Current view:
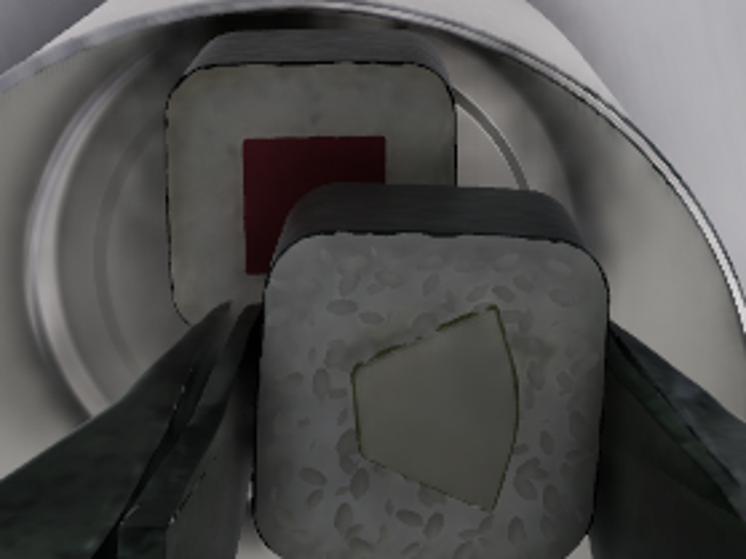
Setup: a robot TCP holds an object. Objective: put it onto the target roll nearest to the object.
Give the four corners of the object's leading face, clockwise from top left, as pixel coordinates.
(284, 176), (582, 188), (562, 473), (268, 469)
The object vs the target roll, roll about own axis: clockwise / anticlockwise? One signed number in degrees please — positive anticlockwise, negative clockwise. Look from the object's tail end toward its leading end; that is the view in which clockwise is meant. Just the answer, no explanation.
-4
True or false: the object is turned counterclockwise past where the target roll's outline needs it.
False
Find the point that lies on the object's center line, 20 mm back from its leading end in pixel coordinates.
(432, 393)
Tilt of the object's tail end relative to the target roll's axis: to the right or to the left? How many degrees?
left, 1°
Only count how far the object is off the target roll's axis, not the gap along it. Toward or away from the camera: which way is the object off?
Away from the camera
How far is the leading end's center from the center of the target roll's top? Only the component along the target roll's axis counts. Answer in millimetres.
11.8 mm
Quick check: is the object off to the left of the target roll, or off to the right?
It's off to the right.
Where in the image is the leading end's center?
(426, 328)
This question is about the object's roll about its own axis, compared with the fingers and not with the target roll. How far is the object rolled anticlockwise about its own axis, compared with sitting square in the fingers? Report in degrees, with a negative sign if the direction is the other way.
0
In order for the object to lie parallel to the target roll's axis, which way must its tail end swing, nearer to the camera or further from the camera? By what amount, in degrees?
further, 5°
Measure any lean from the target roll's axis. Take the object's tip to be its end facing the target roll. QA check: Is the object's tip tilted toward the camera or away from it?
The tip is tilted 5° away from the camera.
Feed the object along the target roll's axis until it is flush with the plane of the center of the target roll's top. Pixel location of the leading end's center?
(423, 290)
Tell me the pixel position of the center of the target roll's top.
(312, 204)
